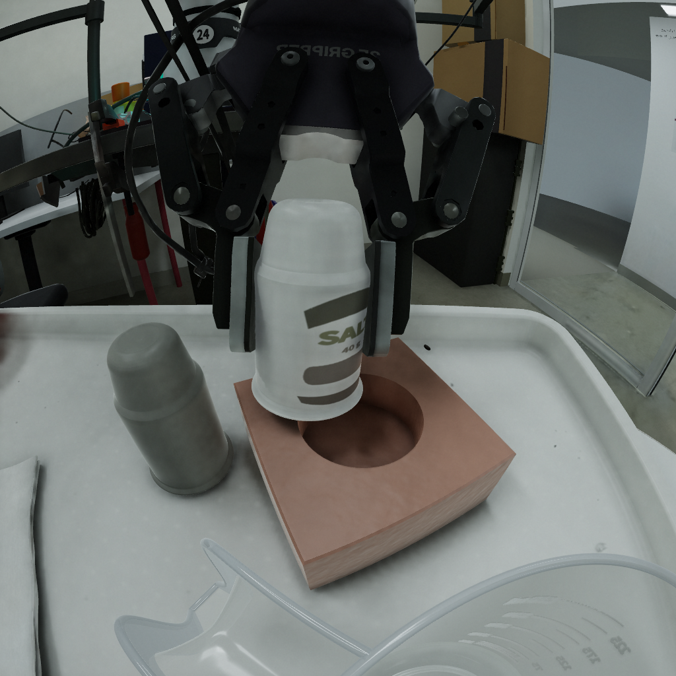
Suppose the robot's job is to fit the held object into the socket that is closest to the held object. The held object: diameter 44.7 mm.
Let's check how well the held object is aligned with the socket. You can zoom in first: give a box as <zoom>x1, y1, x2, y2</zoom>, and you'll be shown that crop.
<zoom>130, 140, 500, 510</zoom>
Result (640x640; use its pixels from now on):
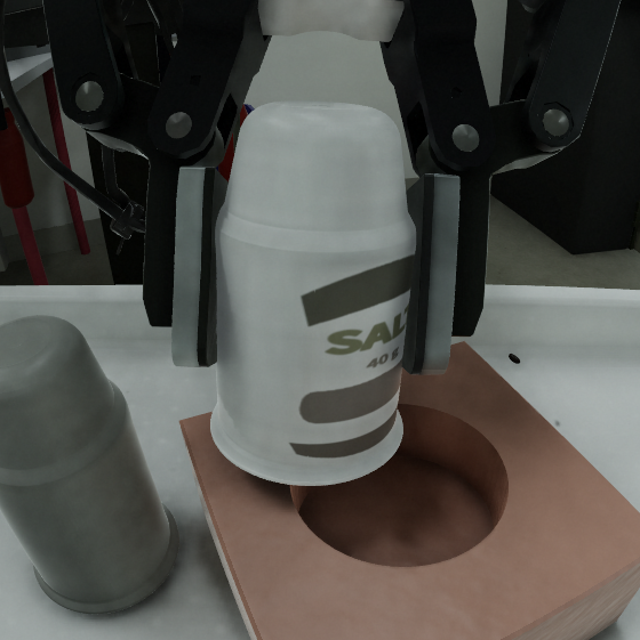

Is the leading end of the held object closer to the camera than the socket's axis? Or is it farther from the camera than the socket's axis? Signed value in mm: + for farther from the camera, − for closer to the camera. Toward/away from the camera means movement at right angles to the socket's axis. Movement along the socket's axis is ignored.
11.5

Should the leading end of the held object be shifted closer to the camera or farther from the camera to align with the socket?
Closer

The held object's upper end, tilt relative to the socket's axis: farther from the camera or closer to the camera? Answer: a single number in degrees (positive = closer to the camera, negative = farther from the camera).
-7

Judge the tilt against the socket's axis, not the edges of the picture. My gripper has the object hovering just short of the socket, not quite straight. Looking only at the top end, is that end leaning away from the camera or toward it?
Away from the camera.

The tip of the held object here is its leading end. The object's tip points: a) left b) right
a

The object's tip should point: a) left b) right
b

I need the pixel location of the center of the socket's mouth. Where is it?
(400, 475)

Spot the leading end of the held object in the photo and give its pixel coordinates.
(306, 427)

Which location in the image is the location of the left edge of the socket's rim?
(290, 475)

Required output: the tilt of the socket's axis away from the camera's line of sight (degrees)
42°

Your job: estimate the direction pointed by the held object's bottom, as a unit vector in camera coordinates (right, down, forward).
[-0.08, 0.88, 0.46]

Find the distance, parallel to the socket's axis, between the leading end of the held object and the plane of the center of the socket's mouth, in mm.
3.8 mm

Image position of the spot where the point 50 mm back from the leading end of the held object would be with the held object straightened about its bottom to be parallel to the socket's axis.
(295, 228)

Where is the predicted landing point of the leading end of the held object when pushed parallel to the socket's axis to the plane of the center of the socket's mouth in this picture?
(307, 439)
